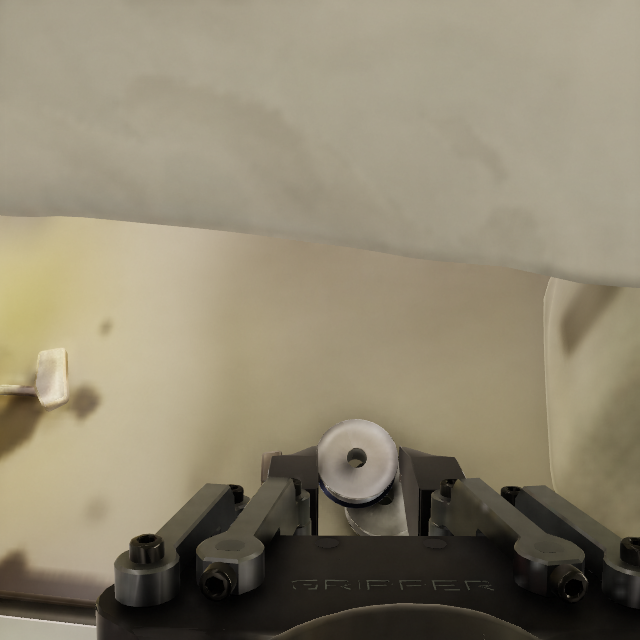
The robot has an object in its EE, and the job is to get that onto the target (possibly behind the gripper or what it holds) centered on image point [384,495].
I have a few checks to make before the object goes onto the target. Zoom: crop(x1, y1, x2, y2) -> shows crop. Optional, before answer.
crop(260, 360, 480, 580)
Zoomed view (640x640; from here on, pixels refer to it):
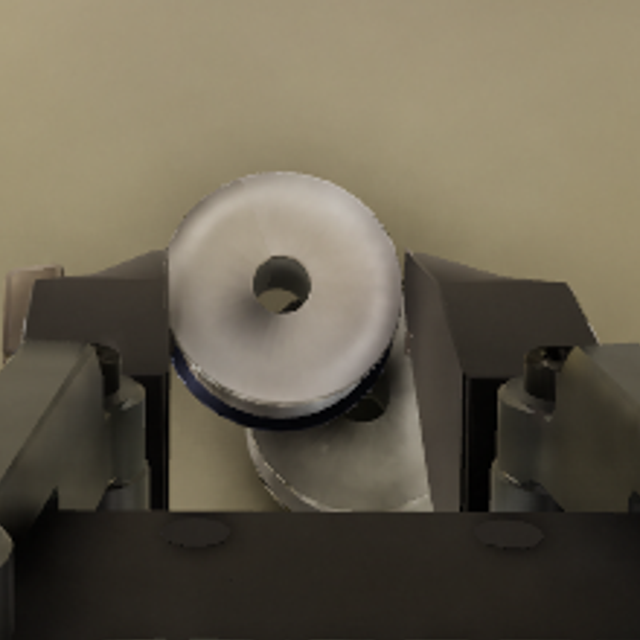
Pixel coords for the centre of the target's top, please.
[361, 393]
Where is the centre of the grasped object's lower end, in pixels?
[277, 317]
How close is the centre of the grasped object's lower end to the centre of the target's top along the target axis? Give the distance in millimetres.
1.7 mm
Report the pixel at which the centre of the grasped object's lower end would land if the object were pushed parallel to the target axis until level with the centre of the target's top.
[277, 322]
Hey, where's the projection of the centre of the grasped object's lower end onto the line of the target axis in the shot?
[361, 388]
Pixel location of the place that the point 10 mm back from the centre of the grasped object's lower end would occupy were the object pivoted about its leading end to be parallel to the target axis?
[276, 284]
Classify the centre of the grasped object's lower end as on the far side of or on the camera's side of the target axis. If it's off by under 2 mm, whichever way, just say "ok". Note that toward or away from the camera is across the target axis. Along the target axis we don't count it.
Far side
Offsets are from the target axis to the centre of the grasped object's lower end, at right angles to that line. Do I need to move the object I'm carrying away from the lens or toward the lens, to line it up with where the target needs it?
I need to move it toward the lens.
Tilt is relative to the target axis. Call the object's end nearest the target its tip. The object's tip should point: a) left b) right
b
